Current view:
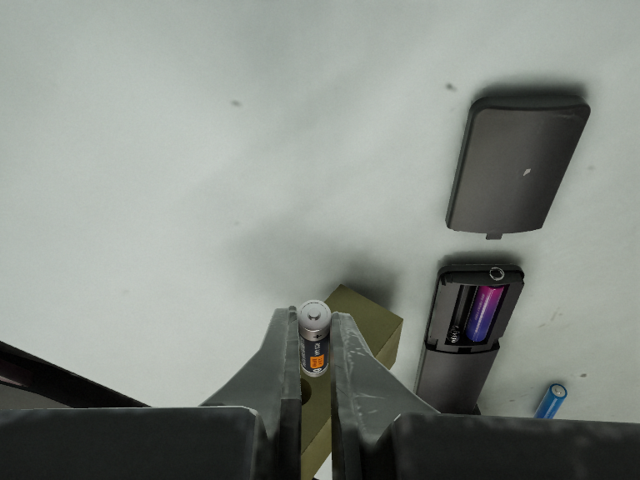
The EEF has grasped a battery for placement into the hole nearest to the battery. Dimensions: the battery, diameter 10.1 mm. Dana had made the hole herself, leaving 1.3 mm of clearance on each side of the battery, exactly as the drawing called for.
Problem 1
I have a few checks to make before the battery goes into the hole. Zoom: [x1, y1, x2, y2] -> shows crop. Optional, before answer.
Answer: [250, 260, 410, 420]
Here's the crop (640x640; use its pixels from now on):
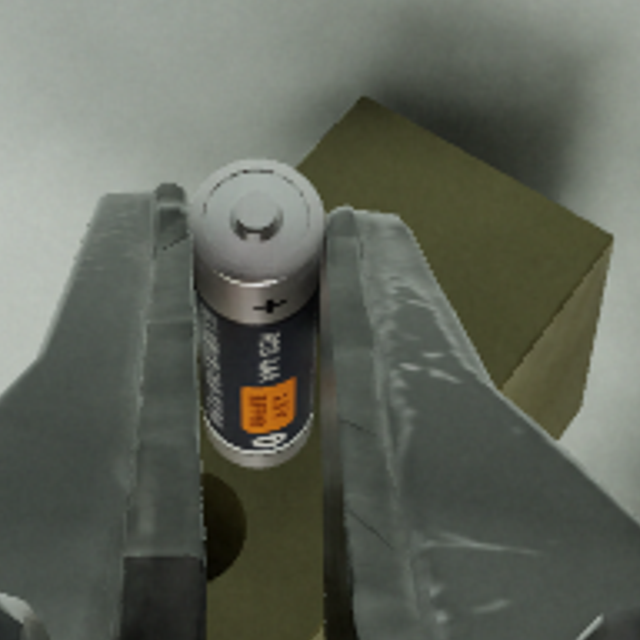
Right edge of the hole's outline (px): (246, 521)
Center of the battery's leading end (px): (258, 416)
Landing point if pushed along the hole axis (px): (262, 524)
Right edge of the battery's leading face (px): (313, 411)
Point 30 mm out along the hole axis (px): (166, 366)

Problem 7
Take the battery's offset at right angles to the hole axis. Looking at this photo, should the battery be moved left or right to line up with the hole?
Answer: It should be moved left.

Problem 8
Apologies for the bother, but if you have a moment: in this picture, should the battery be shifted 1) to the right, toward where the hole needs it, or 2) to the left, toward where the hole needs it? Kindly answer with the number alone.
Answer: 2
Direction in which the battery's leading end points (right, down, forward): [-0.01, 0.56, 0.83]
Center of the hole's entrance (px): (183, 527)
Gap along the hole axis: 21 mm

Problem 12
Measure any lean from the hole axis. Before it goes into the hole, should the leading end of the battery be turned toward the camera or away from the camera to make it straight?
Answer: toward

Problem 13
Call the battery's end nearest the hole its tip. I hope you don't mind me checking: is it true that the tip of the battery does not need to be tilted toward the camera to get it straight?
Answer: No
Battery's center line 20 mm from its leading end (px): (257, 334)
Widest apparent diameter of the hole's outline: 128 px
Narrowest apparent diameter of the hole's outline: 118 px
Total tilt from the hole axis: 11 deg
